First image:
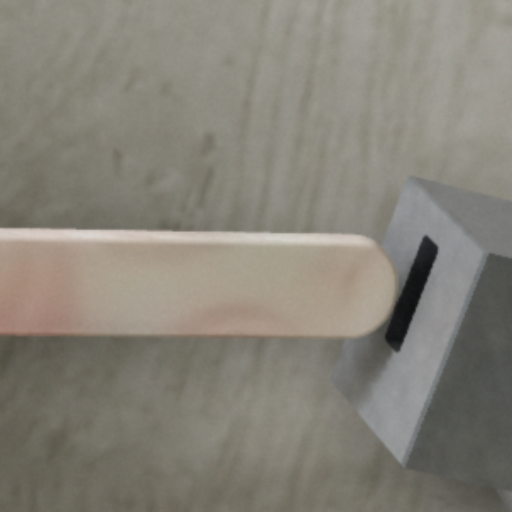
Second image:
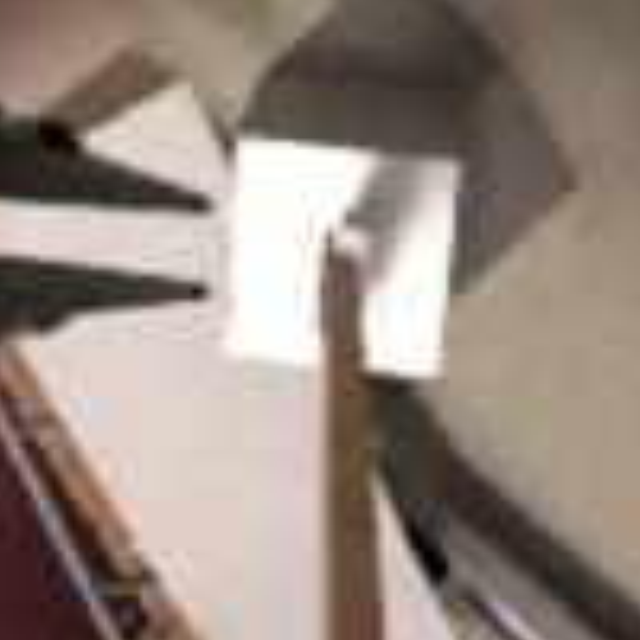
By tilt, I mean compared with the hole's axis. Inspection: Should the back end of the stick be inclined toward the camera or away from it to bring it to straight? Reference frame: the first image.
The back end should be inclined 10° toward the camera.
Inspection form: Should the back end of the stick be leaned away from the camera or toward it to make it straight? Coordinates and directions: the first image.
The back end should be leaned 10° toward the camera.
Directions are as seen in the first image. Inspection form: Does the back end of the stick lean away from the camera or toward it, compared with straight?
The back end leans 10° away from the camera.
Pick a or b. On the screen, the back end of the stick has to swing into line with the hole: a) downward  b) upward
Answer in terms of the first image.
b
